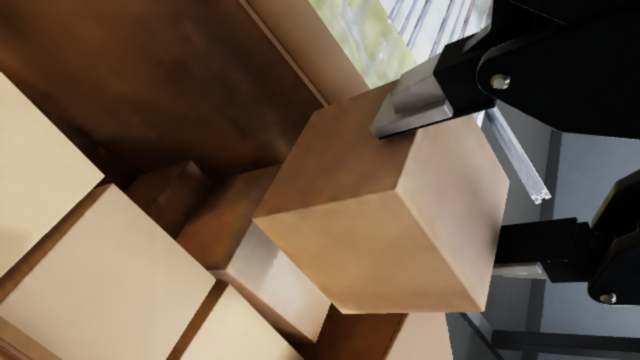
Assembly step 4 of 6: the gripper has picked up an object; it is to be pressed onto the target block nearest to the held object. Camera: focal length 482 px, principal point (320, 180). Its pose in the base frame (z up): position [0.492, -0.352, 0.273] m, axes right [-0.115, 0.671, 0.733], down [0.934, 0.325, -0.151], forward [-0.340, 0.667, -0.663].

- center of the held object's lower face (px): (327, 210)
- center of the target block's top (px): (173, 210)
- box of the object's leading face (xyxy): [248, 110, 385, 314]
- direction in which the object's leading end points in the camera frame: [-0.74, 0.15, 0.66]
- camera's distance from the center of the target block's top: 24.8 cm
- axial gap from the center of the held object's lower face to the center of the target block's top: 86.6 mm
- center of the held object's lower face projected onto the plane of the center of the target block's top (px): (202, 229)
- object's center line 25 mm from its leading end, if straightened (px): (379, 203)
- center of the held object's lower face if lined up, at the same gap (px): (296, 185)
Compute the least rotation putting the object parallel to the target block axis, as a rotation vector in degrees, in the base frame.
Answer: [0, 0, 0]
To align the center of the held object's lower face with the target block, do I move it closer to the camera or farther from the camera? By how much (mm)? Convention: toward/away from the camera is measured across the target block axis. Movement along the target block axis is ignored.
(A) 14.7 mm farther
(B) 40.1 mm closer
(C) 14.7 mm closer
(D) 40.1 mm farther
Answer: C
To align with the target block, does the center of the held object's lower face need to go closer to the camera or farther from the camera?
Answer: closer
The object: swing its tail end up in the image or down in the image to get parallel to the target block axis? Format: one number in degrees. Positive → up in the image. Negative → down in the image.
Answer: 0
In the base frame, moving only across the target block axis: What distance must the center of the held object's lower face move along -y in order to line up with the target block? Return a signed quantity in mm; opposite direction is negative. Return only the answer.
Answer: 18.2
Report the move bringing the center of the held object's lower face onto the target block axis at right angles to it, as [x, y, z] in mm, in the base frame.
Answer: [-4.6, -18.2, 0.0]
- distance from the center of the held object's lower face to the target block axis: 18.8 mm
